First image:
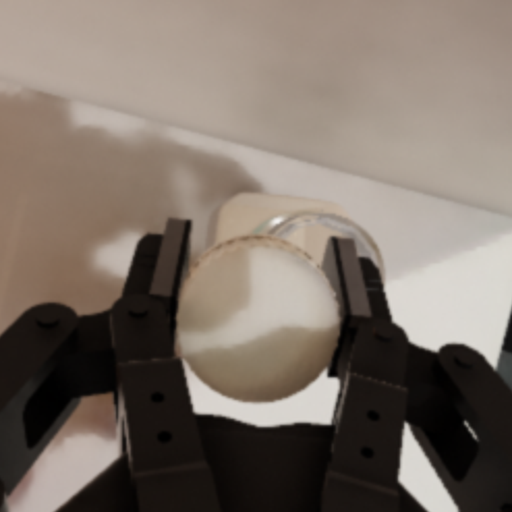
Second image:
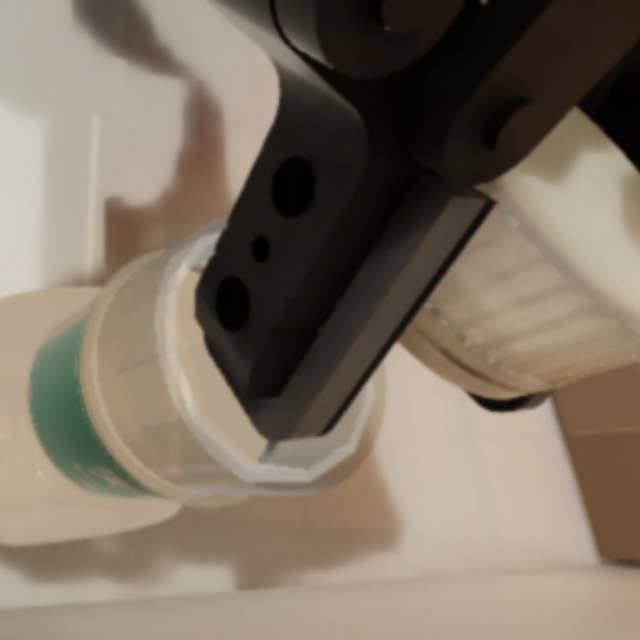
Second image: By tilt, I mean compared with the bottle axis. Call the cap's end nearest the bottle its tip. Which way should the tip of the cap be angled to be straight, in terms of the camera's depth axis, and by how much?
Away from the camera, 4.1°
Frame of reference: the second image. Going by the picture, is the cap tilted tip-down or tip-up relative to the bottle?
tip-down
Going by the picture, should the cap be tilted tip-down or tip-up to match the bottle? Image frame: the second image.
tip-up
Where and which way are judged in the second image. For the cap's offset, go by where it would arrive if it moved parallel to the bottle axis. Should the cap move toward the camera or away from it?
toward
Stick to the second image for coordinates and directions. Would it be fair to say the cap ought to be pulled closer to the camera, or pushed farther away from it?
pulled
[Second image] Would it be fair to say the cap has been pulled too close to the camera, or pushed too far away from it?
pushed
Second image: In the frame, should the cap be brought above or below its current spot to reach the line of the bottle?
Below
